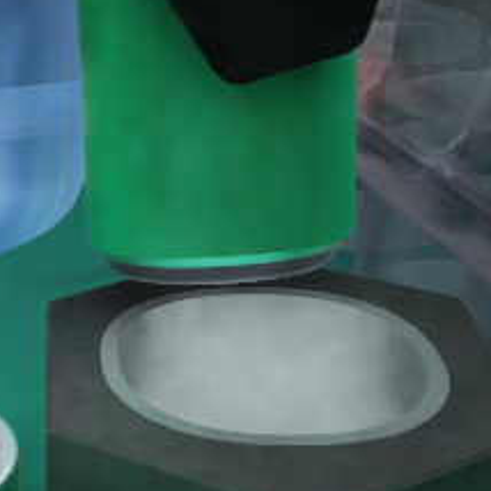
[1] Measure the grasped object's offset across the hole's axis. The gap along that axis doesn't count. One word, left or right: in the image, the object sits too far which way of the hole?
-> left
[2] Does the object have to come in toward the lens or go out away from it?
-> in
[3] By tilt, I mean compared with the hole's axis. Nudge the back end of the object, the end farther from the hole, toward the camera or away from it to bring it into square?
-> Toward the camera
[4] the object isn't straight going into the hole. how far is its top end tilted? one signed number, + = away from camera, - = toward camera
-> +13°
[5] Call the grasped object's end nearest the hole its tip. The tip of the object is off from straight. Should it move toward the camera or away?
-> away
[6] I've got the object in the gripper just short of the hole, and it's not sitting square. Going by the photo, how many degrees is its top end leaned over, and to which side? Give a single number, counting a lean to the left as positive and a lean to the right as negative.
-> 5°
